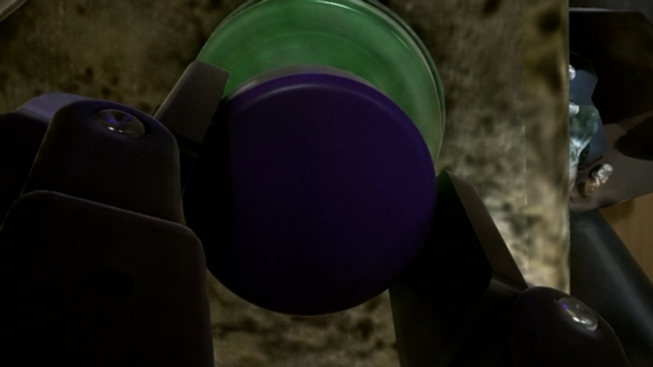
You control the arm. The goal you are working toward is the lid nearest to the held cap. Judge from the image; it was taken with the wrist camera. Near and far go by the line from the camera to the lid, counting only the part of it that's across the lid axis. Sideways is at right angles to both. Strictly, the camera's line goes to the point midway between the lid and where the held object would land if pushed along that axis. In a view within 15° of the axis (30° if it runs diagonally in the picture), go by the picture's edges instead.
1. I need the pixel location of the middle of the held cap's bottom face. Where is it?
(306, 177)

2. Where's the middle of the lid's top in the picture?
(308, 131)

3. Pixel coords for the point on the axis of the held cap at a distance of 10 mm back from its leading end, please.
(310, 195)

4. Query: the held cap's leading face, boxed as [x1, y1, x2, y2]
[191, 63, 417, 280]

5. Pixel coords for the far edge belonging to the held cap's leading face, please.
(265, 274)

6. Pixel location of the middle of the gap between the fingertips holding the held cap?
(314, 170)

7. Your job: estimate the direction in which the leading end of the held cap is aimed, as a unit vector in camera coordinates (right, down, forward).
[-0.10, -0.30, 0.95]

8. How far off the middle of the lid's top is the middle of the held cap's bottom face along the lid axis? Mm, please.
56.3 mm

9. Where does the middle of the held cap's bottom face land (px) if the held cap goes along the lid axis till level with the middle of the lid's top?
(336, 102)

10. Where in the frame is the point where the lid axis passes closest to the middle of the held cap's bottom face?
(266, 217)

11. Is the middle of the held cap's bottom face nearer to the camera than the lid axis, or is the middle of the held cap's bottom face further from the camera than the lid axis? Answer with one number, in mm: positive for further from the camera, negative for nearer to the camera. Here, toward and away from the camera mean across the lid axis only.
-10.3

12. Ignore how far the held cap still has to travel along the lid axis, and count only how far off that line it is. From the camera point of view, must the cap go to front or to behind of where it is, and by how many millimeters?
To behind, 10.3 mm

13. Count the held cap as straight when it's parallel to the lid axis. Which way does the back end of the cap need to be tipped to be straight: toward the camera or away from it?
The back end needs to be tipped away from the camera.

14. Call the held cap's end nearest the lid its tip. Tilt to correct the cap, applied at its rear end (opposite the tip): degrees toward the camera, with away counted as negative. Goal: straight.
-8°

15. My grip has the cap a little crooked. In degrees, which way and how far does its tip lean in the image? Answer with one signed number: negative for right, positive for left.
10°

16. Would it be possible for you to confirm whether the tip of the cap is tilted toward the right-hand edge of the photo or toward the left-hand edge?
It is tilted toward the left-hand edge.

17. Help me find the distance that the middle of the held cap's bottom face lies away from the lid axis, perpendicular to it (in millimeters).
10.9
